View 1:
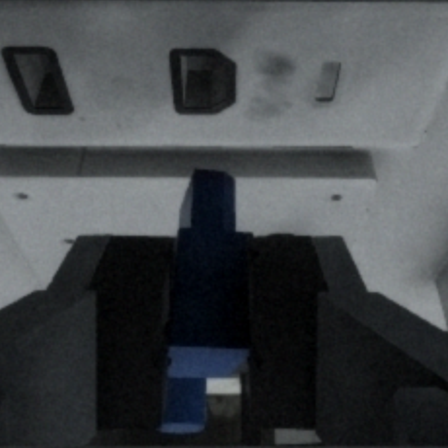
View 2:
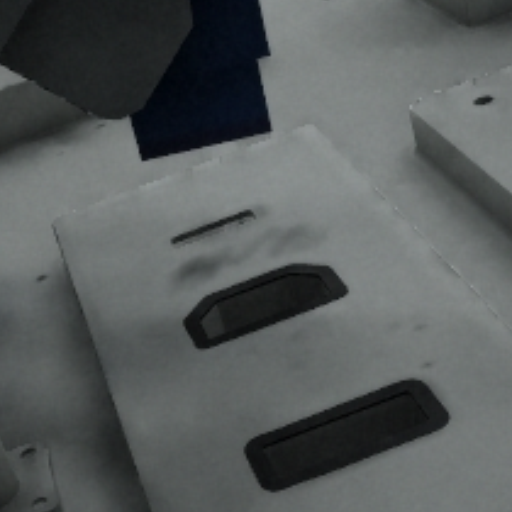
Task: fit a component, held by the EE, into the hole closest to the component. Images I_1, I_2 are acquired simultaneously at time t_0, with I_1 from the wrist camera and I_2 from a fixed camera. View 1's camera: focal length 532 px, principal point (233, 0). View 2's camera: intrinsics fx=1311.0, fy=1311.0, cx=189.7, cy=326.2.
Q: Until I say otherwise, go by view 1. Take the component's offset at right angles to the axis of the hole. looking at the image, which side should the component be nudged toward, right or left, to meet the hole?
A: left
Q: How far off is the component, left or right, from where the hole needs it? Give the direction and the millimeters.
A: 1.7 mm right
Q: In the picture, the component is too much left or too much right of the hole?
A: Too much right
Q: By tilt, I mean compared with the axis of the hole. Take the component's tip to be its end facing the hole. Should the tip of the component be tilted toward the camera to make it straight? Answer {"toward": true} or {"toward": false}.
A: {"toward": false}
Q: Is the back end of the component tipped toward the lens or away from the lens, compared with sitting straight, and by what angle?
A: Away from the lens, 3°
